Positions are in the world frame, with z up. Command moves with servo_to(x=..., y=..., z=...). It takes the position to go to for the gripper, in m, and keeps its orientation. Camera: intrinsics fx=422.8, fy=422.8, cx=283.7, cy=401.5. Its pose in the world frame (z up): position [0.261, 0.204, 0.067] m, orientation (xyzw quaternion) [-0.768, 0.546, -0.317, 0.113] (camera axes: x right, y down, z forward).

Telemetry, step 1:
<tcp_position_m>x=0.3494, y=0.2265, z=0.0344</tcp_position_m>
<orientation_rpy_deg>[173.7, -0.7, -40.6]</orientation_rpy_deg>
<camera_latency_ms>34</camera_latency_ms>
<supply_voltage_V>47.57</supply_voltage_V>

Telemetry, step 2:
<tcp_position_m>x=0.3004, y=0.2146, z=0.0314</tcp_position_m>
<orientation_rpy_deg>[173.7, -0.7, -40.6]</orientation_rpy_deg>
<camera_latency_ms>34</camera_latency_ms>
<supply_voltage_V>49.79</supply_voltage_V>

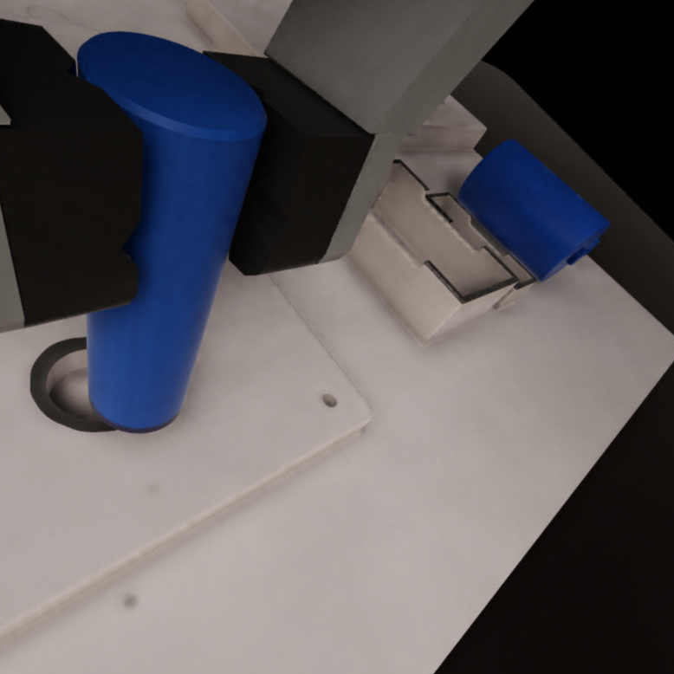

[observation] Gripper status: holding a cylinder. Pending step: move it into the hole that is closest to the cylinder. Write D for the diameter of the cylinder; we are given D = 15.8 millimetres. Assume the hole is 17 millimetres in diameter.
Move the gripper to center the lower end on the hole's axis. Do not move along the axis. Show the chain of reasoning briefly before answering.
Now at x=0.3004, y=0.2146, z=0.0314
Move by x=0.0042, y=0.0092, z=0.0000
x: 0.3004 + 0.0042 = 0.3046
y: 0.2146 + 0.0092 = 0.2238
z: 0.0314 + 0.0000 = 0.0314
Final answer: servo_to(x=0.3046, y=0.2238, z=0.0314)
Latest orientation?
[173.7, -0.7, -40.6]
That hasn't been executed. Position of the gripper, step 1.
x=0.3494, y=0.2265, z=0.0344
